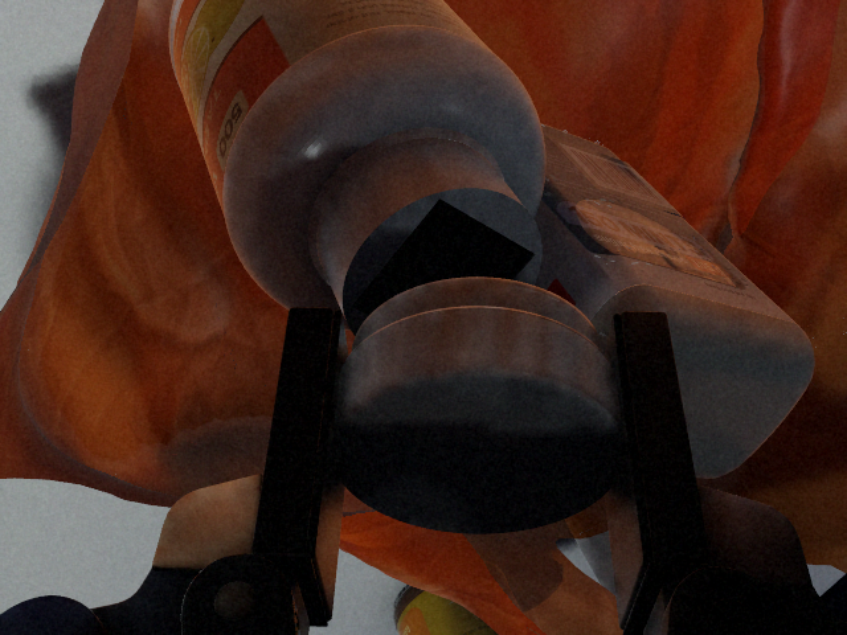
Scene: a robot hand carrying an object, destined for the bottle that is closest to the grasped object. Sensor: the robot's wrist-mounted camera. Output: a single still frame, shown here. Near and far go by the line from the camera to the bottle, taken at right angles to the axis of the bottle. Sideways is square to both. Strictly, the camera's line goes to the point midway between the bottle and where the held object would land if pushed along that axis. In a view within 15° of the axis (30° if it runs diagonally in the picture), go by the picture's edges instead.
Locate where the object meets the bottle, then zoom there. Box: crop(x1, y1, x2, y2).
crop(230, 40, 700, 510)
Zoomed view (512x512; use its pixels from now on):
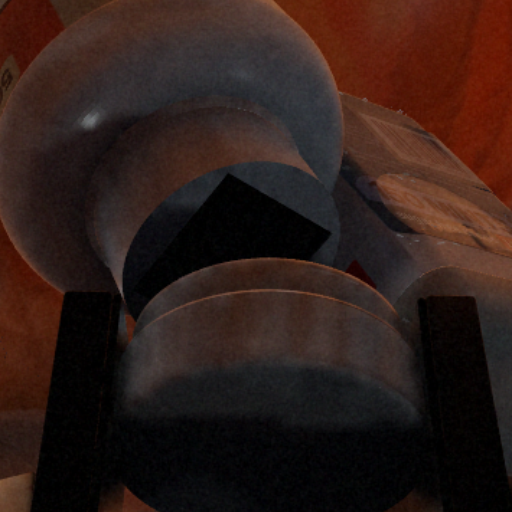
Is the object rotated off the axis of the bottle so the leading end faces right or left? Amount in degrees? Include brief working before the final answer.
Leading end at (268, 353)
10 mm back along its center line: (268, 414)
If it were straight, that would be at (298, 405)
The difference has a component of 31.0 px left
At about 7.93 px/mm, that's 31.0 / 7.93 = 3.9 mm
Its tail end leans asin(3.9 / 10) = 23° that way, so its leading end points right
=> right, 23°
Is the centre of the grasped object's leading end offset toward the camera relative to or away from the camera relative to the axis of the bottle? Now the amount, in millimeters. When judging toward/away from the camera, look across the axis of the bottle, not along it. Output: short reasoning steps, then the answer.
Leading end at (268, 353), bottle at (234, 261)
Gap along the axis ≈ 12.0 mm
Pushed straight on, it lands at (235, 297)
Its miss has a component of 31.2 px away from the camera
Scale that way ≈ 5.1 px/mm
Offset = 31.2 / 5.1 = 6.1 mm
=> away, 6.1 mm
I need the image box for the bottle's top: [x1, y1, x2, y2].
[122, 160, 340, 349]
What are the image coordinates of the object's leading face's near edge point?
(217, 264)
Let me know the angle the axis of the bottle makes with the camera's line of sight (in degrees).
44°
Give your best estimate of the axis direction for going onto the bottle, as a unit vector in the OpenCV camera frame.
[-0.34, -0.62, 0.71]
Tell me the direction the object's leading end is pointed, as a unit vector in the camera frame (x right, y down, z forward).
[0.04, -0.75, 0.66]
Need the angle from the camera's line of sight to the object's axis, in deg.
51°
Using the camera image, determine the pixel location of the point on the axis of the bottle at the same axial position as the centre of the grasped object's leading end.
(267, 317)
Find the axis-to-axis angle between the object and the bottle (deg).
23°
